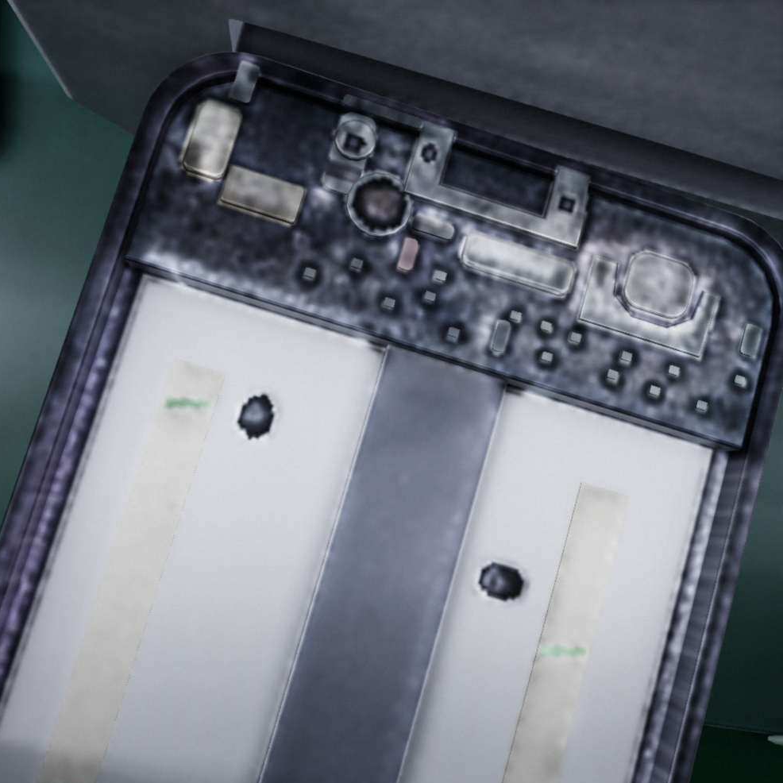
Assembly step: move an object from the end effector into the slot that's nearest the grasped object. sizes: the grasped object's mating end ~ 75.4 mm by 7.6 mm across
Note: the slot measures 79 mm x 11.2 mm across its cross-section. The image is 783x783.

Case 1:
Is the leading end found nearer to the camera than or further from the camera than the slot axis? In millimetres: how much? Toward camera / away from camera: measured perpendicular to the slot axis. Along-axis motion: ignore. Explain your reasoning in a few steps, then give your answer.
Leading end at (496, 147), slot at (565, 137)
Gap along the axis ≈ 3.8 mm
Pushed straight in, it lands at (504, 116)
Its miss has a component of 7.6 px nearer to the camera
Scale that way ≈ 3.52 px/mm
Offset = 7.6 / 3.52 = 2.2 mm
=> 2.2 mm nearer
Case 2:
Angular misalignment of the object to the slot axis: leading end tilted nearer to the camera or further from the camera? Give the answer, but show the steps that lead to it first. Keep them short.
If it were straight, the object would be seen about 69° from end-on
It's seen about 66° from end-on
Its back end leans 69 - 66 = 3° nearer to the camera, so its leading end points further from the camera
=> Further
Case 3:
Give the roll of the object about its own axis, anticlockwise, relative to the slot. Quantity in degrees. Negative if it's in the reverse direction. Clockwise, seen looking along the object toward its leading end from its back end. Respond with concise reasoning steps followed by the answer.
Across its leading end, its midline runs from (216, 55) to (764, 235)
Matched to the slot, that would run from (216, 54) to (763, 236)
So it's rolled about 0°
=> 0
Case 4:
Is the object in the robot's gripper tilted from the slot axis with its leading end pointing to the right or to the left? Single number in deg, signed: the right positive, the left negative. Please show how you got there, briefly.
Leading end at (496, 147)
50 mm back along its center line: (373, 576)
If it were straight, that would be at (388, 578)
The difference has a component of 13.7 px to the left
At about 9.23 px/mm, that's 13.7 / 9.23 = 1.5 mm
Its back end leans asin(1.5 / 50) = 2° that way, so its leading end points to the right
=> 2
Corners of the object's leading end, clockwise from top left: (214, 38), (781, 226), (747, 244), (219, 70)
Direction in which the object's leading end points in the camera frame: [0.28, -0.95, 0.12]
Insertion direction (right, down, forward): [0.25, -0.97, 0.07]
